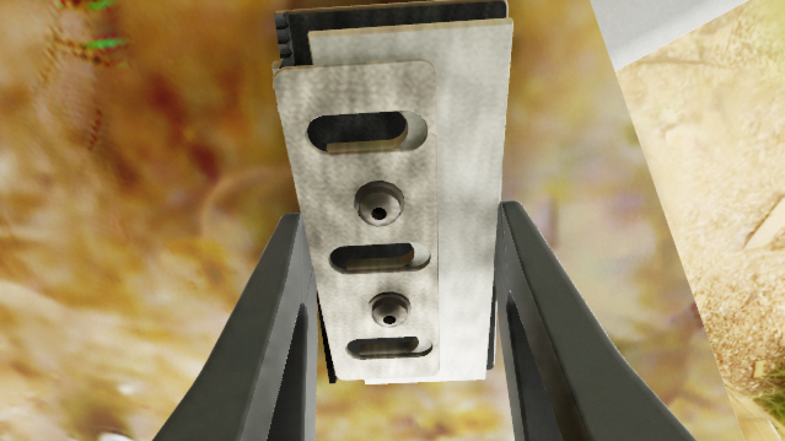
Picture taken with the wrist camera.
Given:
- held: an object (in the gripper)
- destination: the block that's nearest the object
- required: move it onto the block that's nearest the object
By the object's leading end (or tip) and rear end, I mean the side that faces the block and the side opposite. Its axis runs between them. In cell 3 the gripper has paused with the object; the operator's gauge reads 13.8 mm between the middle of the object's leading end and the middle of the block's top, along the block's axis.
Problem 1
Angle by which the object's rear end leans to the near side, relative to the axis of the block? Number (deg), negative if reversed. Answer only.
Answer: -11
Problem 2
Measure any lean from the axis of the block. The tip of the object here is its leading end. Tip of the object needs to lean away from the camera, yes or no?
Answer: Yes
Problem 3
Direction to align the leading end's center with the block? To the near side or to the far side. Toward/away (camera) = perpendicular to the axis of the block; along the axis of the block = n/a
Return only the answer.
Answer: Far side
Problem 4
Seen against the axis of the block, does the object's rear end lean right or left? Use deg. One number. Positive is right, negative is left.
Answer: +1
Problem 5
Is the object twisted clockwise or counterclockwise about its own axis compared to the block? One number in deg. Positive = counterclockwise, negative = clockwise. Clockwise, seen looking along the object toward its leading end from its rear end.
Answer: -1
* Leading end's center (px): [403, 242]
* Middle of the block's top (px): [403, 221]
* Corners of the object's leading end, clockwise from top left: [268, 32], [510, 16], [484, 369], [340, 375]
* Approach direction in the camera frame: [0.02, -0.44, 0.90]
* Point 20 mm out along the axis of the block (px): [403, 268]
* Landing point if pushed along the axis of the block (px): [403, 212]
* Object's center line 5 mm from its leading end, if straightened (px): [403, 255]
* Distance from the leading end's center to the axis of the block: 2.1 mm
